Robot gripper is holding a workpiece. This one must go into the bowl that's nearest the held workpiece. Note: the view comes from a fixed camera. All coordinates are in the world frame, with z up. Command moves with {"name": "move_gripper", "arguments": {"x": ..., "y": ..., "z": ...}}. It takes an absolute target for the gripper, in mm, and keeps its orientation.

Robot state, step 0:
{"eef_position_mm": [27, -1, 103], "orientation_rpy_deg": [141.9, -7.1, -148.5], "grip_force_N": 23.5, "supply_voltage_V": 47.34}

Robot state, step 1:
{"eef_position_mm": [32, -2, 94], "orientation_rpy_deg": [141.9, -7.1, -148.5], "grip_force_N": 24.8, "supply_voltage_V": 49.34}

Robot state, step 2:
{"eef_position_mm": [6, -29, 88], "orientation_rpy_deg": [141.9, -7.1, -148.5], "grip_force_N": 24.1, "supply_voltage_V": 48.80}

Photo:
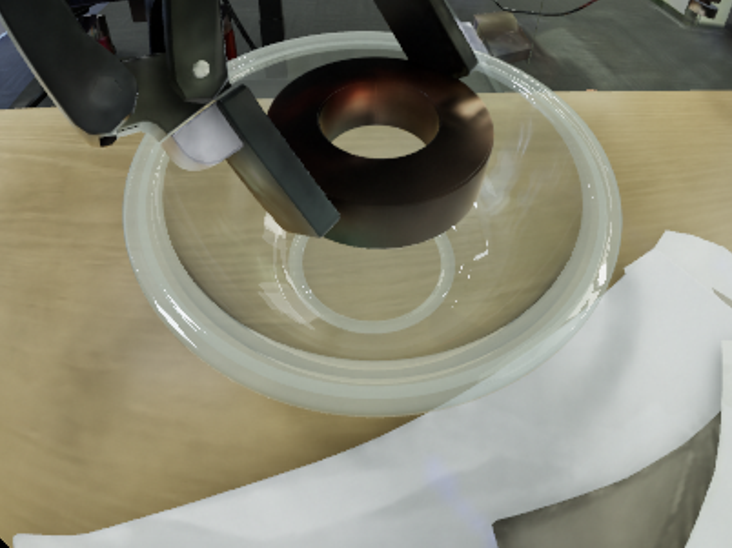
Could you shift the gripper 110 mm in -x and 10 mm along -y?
{"name": "move_gripper", "arguments": {"x": -104, "y": -39, "z": 88}}
